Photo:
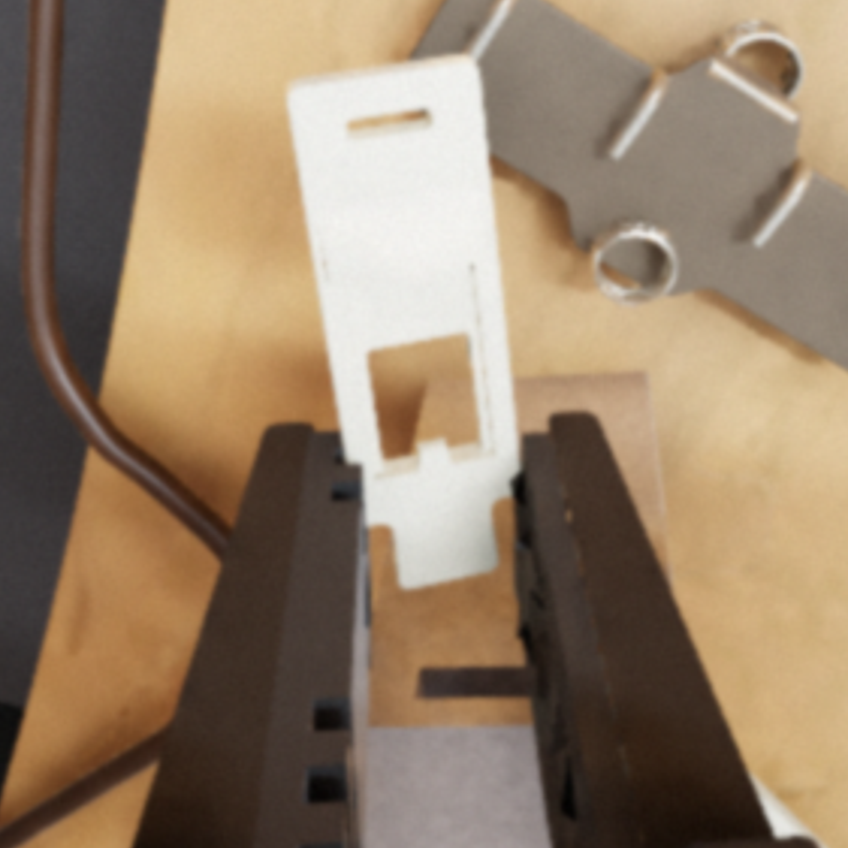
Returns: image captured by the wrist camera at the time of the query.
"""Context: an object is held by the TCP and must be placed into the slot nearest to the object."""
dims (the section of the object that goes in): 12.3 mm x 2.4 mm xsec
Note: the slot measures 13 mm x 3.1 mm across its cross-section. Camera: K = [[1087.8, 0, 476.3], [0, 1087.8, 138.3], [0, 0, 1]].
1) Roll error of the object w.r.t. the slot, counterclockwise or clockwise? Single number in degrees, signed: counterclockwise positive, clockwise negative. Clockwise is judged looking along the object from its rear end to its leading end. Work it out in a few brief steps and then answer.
Across its leading end, its midline runs from (397, 582) to (497, 559)
Matched to the slot, that would run from (397, 572) to (498, 569)
So it's rolled about 16° counterclockwise
Answer: +16
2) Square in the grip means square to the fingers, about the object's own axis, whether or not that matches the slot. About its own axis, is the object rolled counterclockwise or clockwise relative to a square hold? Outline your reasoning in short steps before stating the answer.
Across its leading end, its midline runs from (397, 582) to (497, 559)
Square in the fingers, that would run from (396, 577) to (498, 564)
So it's rolled about 7° counterclockwise
Answer: counterclockwise
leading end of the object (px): (447, 570)
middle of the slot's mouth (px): (498, 681)
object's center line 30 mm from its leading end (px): (398, 203)
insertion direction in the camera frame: [0.10, 0.94, 0.31]
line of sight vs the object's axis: 50°
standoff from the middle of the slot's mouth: 11.3 mm
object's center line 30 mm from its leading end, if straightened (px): (396, 201)
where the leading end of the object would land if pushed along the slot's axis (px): (464, 689)
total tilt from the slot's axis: 1°
